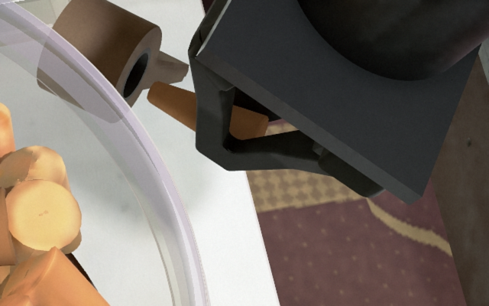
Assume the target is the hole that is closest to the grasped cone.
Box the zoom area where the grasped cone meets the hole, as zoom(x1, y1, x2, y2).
zoom(70, 0, 300, 230)
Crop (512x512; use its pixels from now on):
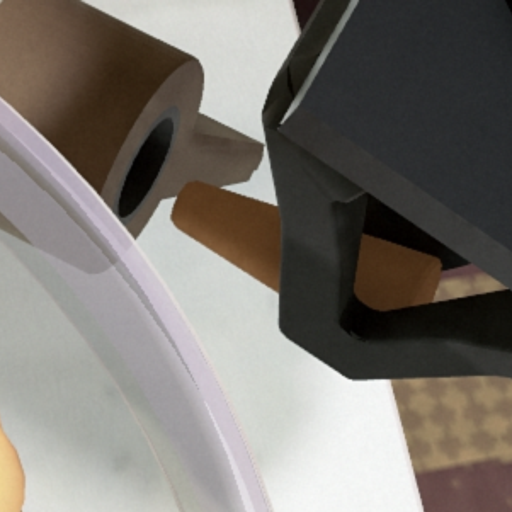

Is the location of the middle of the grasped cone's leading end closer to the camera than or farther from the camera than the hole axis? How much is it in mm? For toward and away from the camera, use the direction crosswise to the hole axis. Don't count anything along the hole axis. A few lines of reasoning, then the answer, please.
Leading end at [179, 200], hole at [146, 167]
Gap along the axis ≈ 8.7 mm
Pushed straight in, it lands at [129, 175]
Its miss has a component of 11.7 px closer to the camera
Scale that way ≈ 1.68 px/mm
Offset = 11.7 / 1.68 = 7.0 mm
Answer: Closer, 7.0 mm

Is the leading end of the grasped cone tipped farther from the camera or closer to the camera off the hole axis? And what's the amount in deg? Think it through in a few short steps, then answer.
If it were straight, the grasped cone would be seen about 76° from end-on
It's seen about 75° from end-on
Its back end leans 76 - 75 = 1° closer to the camera, so its leading end points farther from the camera
Answer: Farther, 1°

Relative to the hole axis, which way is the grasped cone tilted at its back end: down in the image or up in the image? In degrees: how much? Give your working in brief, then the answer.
Leading end at [179, 200]
30 mm back along its center line: [357, 284]
If it were straight, that would be at [356, 289]
The difference has a component of 4.9 px up in the image
At about 6.75 px/mm, that's 4.9 / 6.75 = 0.7 mm
Its back end leans asin(0.7 / 30) = 1° that way, so its leading end points down in the image
Answer: Up, 1°

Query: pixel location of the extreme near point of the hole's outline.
[133, 161]

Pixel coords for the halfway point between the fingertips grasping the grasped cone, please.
[332, 301]

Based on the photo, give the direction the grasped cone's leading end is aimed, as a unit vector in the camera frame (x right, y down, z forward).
[-0.89, -0.42, 0.17]
